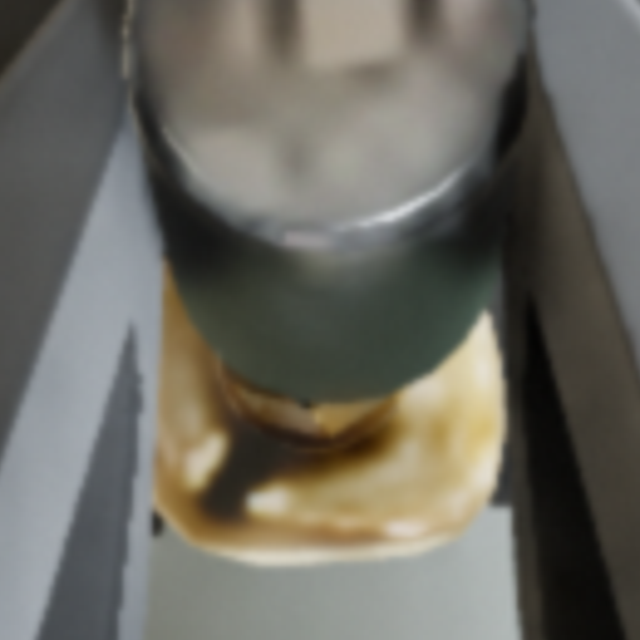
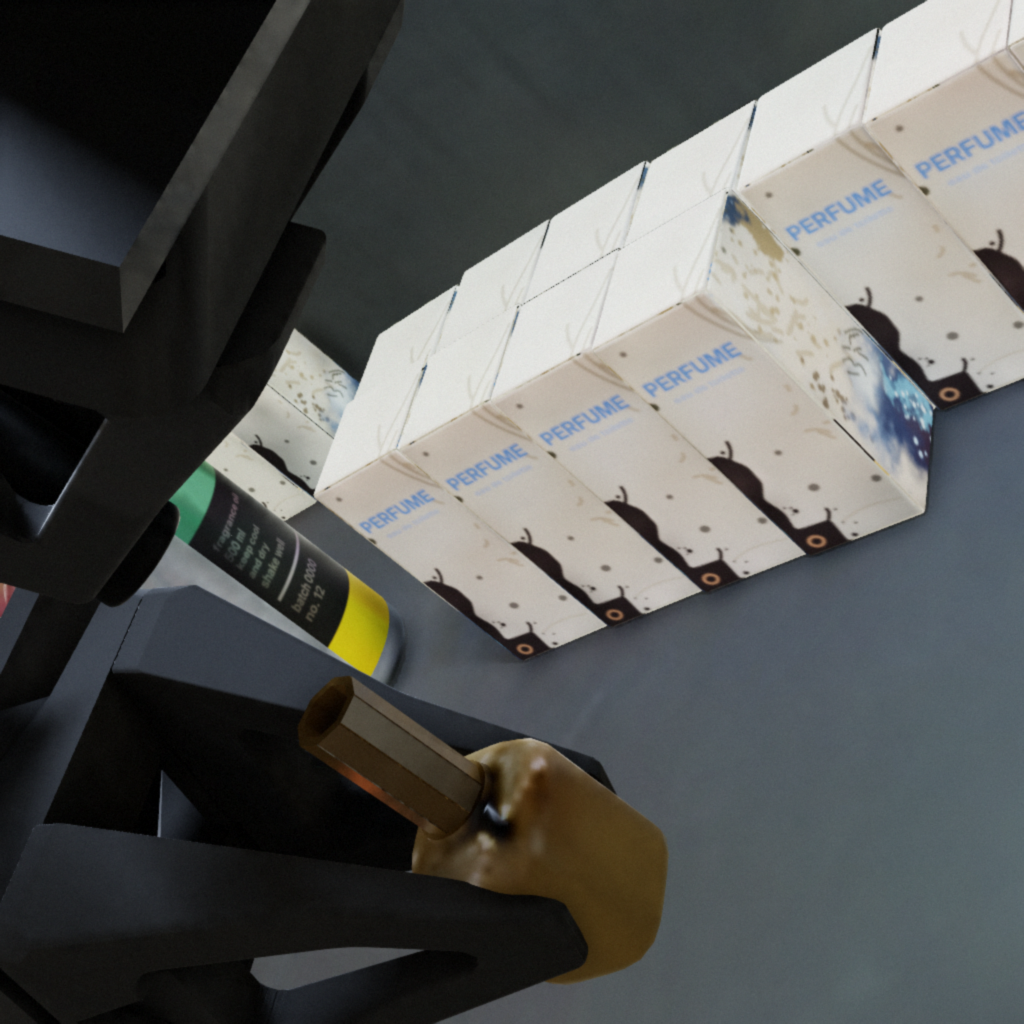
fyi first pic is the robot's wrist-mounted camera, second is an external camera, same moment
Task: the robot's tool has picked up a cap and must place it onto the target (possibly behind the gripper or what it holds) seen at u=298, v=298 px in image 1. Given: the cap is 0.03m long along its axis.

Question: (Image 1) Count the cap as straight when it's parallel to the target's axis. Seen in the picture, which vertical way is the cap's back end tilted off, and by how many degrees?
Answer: Up, 6.5°
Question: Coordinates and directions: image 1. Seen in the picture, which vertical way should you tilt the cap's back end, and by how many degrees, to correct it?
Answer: Down, 6.5°
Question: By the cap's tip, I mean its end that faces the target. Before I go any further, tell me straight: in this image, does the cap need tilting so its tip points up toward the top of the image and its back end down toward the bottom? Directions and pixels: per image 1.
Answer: Yes
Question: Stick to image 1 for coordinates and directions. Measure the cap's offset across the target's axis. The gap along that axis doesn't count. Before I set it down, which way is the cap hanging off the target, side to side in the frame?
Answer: Right
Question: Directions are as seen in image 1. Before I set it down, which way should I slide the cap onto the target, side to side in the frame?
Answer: Left
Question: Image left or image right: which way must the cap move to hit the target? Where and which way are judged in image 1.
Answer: Image left
